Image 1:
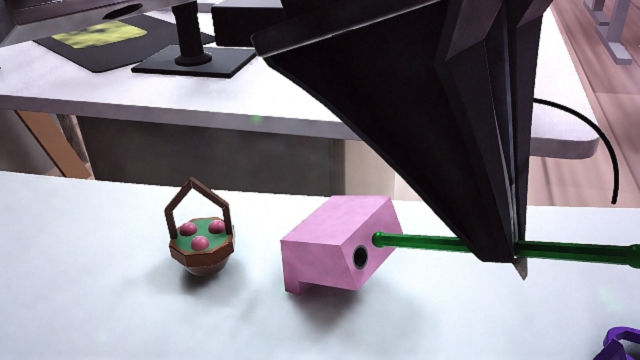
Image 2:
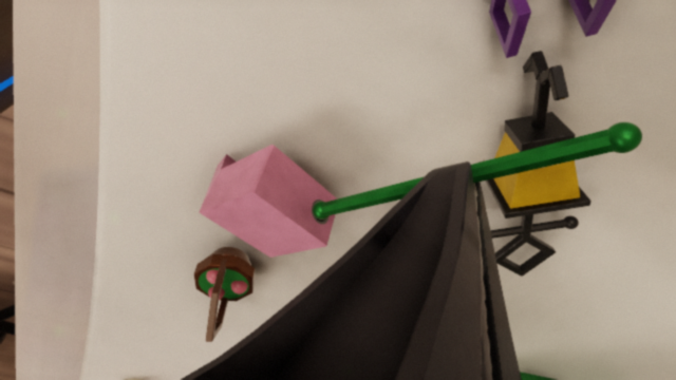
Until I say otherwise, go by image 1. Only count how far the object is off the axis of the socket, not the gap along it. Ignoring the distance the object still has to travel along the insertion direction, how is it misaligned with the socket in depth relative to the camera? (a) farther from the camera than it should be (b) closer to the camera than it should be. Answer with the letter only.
a
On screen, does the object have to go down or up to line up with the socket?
Down
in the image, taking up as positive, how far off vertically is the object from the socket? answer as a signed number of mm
+6.1 mm
